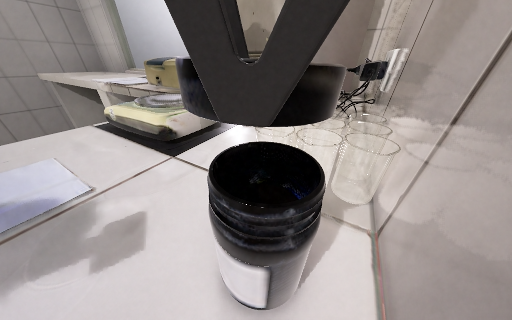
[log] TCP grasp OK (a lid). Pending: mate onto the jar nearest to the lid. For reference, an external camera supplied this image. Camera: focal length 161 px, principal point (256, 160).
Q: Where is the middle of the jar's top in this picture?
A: (266, 164)
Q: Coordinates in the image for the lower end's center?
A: (258, 103)
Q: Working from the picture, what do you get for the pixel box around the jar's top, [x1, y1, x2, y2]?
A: [208, 140, 325, 208]
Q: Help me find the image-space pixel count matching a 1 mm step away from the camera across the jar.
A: 1.1
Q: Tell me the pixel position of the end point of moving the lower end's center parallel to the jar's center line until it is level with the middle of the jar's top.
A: (257, 156)
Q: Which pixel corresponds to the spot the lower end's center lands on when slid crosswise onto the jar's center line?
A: (269, 107)
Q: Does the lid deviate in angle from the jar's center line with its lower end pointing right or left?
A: Left
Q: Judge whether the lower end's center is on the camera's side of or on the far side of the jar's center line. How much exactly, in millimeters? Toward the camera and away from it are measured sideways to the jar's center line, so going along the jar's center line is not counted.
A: 7.7 mm to the far side
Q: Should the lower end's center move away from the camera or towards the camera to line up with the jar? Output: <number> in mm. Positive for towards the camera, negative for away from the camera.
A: 7.7
